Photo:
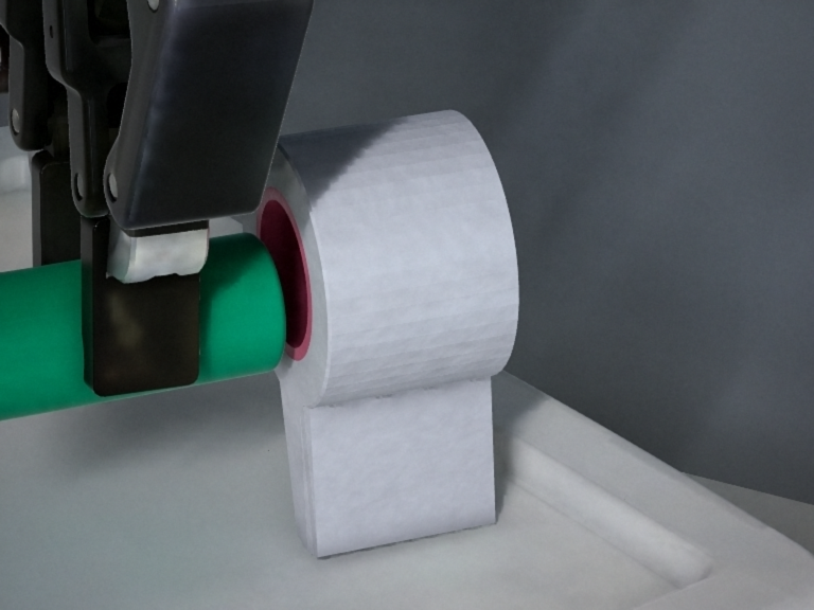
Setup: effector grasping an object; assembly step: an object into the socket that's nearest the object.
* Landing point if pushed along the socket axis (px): [281, 297]
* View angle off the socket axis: 74°
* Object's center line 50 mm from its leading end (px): [26, 341]
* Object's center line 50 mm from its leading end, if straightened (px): [22, 341]
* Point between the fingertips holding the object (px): [117, 354]
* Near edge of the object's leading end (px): [285, 297]
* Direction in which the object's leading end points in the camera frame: [0.91, -0.16, 0.38]

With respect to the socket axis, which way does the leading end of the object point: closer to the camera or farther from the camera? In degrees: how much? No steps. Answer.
Farther, 4°

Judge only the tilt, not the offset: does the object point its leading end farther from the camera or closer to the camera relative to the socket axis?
Farther
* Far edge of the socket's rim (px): [263, 277]

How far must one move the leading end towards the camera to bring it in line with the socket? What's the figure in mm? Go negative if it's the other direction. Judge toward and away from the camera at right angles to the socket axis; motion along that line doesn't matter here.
4

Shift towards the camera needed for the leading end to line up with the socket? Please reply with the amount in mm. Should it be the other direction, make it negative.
4
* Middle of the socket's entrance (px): [283, 273]
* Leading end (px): [261, 301]
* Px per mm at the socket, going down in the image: 4.9
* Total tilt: 4°
